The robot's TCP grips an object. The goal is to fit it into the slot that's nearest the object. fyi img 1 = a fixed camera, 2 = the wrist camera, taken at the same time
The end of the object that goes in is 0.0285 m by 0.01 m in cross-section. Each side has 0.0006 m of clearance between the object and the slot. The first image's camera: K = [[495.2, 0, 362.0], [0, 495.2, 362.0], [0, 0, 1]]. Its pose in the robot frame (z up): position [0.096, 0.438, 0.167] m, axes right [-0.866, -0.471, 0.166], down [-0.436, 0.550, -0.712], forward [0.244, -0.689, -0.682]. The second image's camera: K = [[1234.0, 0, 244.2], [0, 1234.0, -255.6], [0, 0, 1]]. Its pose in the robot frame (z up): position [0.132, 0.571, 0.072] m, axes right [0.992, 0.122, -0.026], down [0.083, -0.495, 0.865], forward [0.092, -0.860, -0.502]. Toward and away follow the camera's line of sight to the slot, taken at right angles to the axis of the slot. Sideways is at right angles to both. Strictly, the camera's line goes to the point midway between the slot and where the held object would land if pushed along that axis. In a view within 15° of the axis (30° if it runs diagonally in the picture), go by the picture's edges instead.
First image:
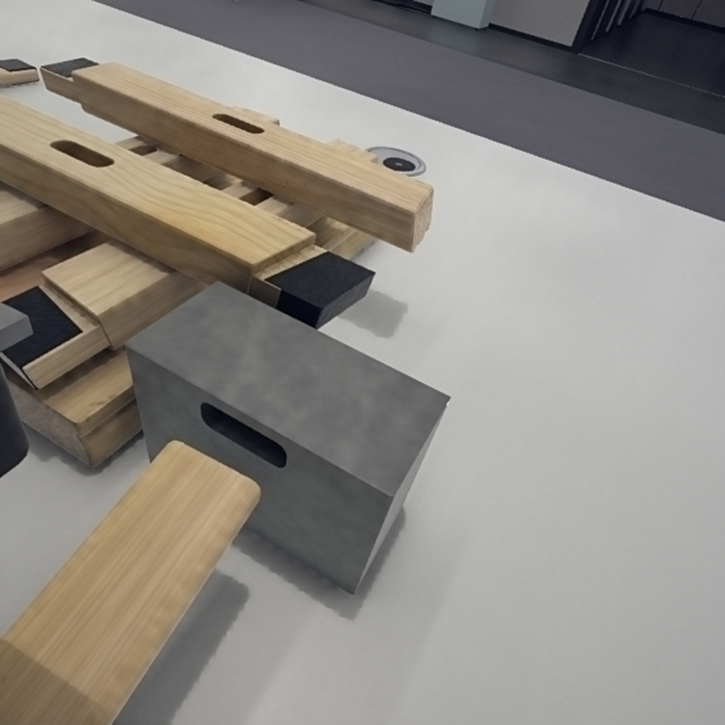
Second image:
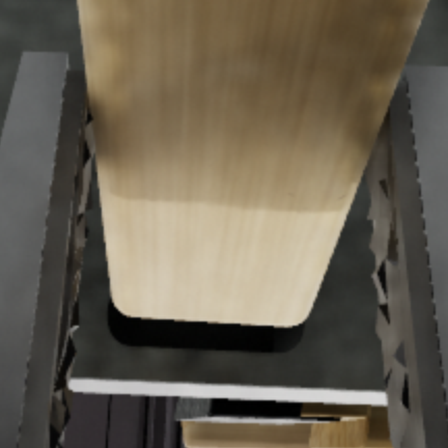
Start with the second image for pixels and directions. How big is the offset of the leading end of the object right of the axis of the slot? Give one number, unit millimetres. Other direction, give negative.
-0.3

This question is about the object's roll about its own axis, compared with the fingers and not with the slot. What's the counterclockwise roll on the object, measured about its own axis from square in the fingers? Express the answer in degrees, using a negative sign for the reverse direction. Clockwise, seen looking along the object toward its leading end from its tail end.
-2

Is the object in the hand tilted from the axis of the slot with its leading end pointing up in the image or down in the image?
Down

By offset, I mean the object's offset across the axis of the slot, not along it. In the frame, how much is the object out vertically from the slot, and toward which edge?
1.7 mm, toward the top edge

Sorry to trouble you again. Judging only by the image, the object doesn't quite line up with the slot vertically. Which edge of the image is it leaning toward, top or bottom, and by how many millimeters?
Top, 1.7 mm

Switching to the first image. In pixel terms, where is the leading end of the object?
(217, 466)

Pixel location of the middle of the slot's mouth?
(242, 435)

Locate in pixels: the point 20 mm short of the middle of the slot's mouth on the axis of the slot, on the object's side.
(192, 487)

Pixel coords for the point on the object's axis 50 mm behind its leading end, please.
(70, 660)

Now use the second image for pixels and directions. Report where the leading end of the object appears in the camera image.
(212, 287)

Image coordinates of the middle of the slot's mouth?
(207, 308)

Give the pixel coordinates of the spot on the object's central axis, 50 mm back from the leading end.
(227, 167)

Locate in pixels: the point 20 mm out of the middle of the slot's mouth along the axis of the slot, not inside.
(220, 293)

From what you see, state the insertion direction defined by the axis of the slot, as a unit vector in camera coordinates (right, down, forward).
[-0.12, 0.50, 0.86]

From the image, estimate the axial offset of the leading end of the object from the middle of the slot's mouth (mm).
11.0 mm

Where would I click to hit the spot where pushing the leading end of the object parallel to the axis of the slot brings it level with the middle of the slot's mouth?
(205, 296)

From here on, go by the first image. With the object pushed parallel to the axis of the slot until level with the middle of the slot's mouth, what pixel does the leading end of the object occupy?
(243, 439)

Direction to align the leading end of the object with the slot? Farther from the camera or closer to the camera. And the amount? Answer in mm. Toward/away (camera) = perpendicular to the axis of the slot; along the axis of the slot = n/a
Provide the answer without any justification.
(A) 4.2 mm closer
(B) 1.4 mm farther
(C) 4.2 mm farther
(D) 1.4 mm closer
D
